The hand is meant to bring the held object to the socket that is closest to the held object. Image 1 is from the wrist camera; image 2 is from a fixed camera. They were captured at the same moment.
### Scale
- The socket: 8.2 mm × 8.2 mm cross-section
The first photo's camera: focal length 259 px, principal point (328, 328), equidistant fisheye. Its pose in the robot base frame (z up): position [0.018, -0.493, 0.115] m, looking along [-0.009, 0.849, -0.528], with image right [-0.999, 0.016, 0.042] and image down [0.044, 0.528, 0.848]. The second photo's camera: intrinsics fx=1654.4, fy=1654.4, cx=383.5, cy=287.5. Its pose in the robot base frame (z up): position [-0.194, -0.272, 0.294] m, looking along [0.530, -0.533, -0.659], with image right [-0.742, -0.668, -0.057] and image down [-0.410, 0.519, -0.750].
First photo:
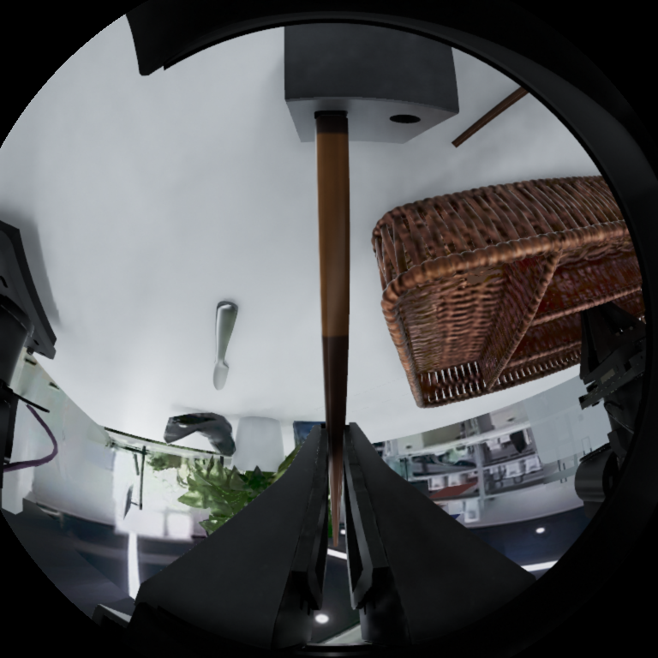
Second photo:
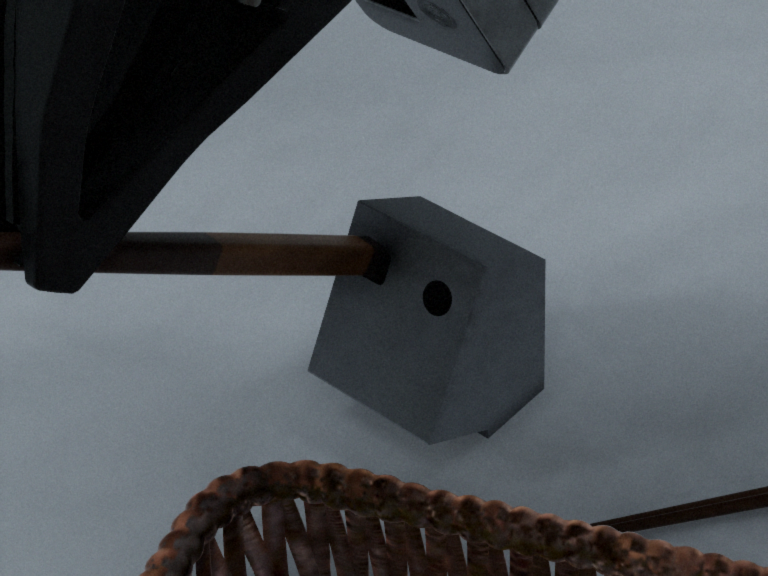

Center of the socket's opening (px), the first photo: (330, 115)
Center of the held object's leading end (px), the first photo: (330, 118)
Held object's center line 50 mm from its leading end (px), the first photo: (334, 309)
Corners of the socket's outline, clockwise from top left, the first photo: (313, 110), (348, 110), (345, 119), (314, 120)
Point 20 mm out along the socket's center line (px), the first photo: (333, 187)
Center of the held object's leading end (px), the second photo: (372, 255)
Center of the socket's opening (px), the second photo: (374, 264)
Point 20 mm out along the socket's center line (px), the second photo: (319, 270)
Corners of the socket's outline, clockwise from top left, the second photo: (366, 241), (392, 255), (382, 287), (356, 273)
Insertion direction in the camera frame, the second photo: [0.61, -0.08, 0.79]
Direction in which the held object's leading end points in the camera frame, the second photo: [0.60, -0.01, 0.80]
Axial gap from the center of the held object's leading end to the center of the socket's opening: 2 mm
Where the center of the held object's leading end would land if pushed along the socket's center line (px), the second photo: (377, 255)
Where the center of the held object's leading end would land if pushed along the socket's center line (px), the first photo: (330, 112)
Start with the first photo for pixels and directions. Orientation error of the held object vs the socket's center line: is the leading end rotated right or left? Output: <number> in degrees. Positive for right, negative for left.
+1
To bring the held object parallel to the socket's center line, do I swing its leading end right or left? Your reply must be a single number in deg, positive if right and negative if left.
-1
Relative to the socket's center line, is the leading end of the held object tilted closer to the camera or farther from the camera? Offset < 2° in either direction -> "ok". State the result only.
Farther
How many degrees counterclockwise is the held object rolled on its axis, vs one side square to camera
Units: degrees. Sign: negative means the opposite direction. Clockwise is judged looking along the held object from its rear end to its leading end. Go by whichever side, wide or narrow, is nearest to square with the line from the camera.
-7
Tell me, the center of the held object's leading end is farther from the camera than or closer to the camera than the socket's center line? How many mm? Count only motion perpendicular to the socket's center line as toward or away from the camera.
Closer, 2 mm
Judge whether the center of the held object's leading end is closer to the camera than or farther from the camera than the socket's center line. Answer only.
Closer
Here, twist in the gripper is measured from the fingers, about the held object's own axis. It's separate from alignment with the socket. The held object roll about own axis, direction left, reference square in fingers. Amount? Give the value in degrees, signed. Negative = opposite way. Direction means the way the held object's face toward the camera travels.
-6
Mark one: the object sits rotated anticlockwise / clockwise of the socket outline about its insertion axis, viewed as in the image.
clockwise
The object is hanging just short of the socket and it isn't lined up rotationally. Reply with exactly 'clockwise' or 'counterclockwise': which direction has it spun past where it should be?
clockwise
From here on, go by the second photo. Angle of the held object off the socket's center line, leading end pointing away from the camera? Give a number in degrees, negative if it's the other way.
+1
